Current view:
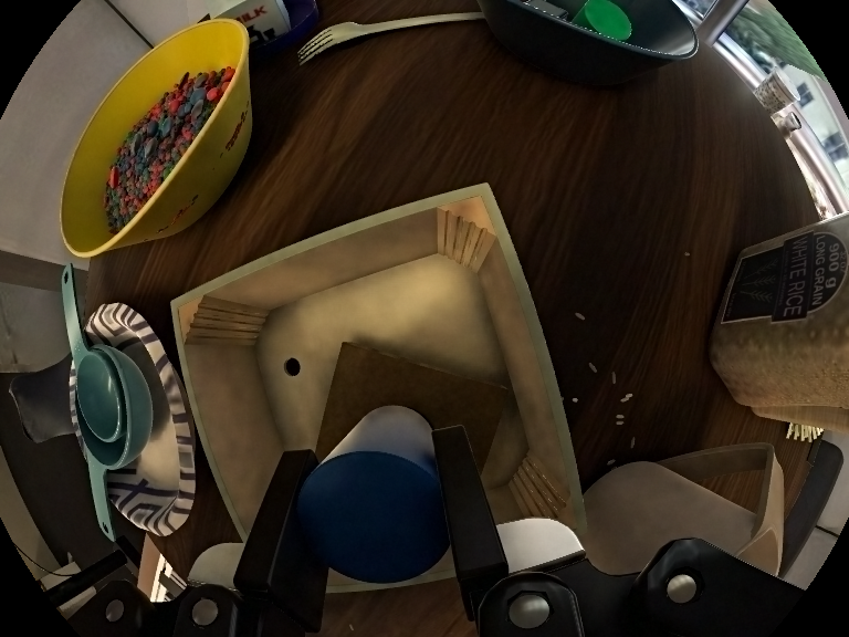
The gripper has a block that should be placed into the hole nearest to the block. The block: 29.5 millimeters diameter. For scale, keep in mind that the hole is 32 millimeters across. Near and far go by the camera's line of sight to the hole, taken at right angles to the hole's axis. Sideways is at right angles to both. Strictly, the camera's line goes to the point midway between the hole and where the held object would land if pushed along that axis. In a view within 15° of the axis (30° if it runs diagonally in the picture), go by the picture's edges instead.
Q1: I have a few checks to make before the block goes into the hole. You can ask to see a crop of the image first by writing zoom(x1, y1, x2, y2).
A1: zoom(230, 320, 480, 570)
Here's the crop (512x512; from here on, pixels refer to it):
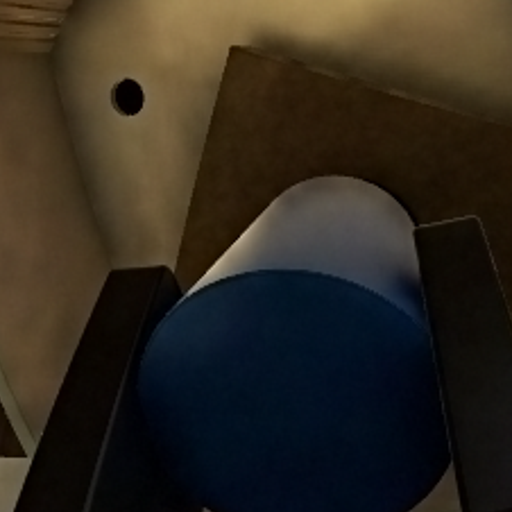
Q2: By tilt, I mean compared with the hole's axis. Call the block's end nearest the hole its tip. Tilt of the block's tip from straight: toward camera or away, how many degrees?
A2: Away, 4.3°
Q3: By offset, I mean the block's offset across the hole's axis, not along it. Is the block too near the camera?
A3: Yes
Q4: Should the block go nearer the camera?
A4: No
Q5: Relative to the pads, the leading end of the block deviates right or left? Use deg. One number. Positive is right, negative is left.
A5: -1.0
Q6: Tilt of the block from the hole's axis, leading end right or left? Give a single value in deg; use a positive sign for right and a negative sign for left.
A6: -2.6
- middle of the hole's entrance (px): (347, 249)
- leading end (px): (336, 257)
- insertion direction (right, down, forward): [0.04, 0.08, 1.00]
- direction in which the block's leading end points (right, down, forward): [-0.03, 0.13, 0.99]
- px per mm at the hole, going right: 4.7
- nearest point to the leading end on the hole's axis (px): (331, 290)
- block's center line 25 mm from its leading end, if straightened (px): (312, 311)
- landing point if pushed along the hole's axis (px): (352, 221)
